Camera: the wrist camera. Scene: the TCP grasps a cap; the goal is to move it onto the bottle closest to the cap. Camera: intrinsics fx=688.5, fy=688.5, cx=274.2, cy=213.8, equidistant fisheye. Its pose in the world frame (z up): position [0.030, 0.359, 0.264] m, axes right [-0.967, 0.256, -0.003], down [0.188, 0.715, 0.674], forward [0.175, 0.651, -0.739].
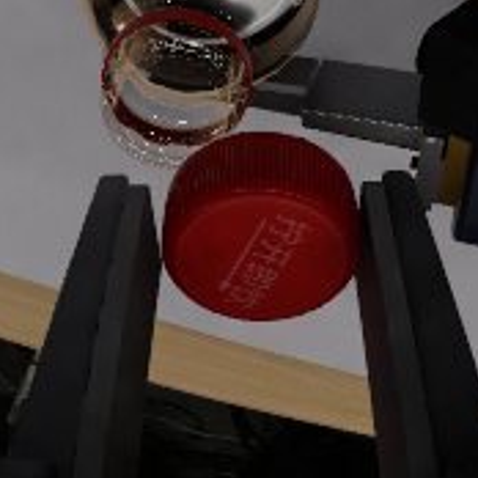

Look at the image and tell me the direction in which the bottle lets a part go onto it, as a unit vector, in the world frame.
[0.00, 0.00, -1.00]

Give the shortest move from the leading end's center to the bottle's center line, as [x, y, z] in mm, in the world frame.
[16.5, -5.7, 0.0]

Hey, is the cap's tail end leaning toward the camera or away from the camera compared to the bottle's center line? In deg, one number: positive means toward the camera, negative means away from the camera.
1

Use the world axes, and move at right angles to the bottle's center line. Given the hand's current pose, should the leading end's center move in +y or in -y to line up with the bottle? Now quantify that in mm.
-y, 5.7 mm

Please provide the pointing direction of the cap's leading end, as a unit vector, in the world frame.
[0.02, 0.01, -1.00]
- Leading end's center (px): (261,206)
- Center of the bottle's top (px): (168,117)
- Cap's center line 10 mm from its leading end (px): (261,251)
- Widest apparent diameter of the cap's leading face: 187 px
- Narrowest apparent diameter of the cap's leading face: 142 px
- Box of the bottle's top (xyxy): [102, 58, 236, 170]
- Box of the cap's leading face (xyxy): [167, 128, 354, 271]
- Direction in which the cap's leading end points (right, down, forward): [-0.01, -0.67, 0.75]

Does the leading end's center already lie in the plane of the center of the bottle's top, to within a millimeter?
No
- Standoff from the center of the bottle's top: 23.2 mm
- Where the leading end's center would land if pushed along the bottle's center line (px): (263,122)
